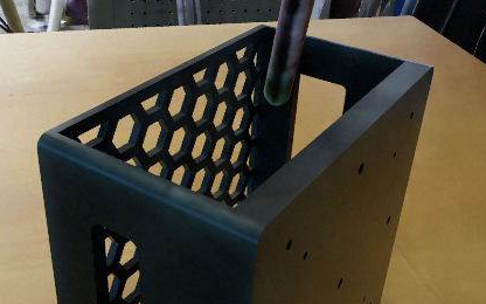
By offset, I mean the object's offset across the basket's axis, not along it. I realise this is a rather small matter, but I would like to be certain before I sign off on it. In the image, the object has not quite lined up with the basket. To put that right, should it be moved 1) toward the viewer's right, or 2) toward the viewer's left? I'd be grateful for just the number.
2
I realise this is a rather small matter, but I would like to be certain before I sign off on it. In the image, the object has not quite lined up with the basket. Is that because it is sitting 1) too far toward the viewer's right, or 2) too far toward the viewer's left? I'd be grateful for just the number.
1
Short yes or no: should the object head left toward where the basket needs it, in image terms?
Yes
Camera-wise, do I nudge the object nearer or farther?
farther
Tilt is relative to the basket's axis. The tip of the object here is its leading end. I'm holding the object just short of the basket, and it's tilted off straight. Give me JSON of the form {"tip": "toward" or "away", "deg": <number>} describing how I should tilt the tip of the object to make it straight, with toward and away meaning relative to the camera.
{"tip": "toward", "deg": 27}
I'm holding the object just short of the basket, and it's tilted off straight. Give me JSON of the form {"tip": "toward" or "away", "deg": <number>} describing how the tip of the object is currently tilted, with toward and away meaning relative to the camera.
{"tip": "away", "deg": 27}
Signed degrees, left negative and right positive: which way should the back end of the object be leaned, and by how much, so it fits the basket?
-5°
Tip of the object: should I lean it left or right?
Right.
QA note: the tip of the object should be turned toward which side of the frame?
Right
